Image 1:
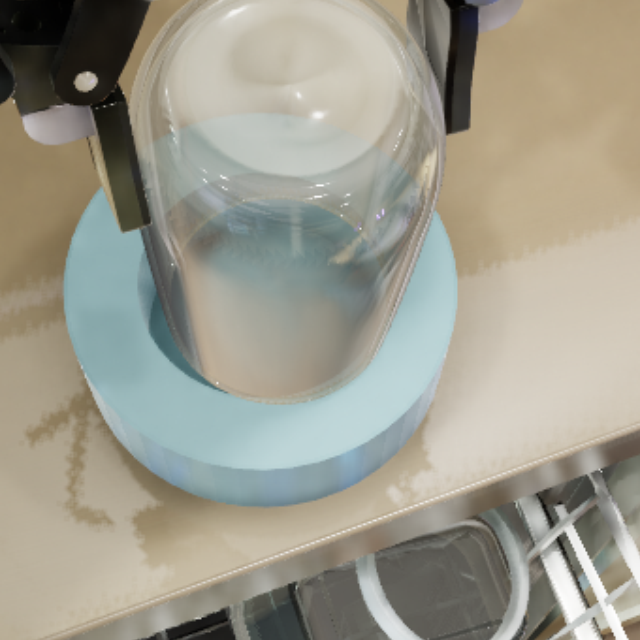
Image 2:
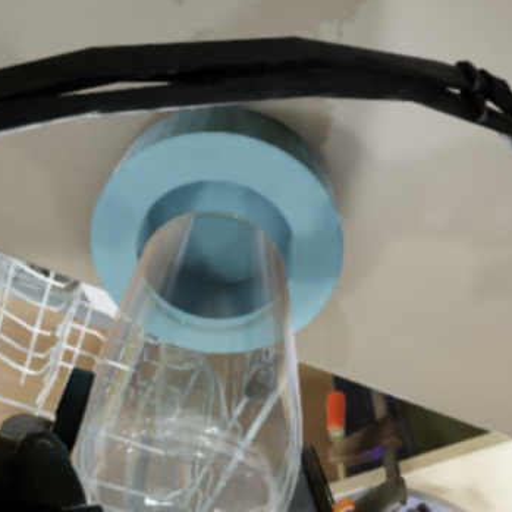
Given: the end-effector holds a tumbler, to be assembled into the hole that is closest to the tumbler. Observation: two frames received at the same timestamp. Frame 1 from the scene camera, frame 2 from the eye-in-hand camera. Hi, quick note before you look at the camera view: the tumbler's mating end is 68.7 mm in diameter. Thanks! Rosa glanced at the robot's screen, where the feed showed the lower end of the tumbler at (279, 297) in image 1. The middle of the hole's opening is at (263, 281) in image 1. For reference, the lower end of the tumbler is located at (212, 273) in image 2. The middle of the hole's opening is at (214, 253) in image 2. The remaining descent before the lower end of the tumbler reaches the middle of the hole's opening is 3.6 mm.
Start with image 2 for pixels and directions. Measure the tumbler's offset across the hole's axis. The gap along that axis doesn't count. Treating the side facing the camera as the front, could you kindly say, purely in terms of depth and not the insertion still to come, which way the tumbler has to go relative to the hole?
Toward the front
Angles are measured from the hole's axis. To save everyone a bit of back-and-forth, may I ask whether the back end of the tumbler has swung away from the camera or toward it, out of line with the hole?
Away
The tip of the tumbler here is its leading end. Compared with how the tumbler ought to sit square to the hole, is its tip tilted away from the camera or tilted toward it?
Toward it
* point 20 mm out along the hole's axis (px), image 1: (261, 250)
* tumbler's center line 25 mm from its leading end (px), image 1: (281, 261)
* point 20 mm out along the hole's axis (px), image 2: (211, 277)
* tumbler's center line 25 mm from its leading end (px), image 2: (207, 307)
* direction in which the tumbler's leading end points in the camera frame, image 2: [0.08, -0.49, 0.87]
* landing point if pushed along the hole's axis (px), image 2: (213, 269)
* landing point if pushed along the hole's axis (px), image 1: (279, 302)
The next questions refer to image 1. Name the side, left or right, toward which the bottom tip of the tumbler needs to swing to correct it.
right
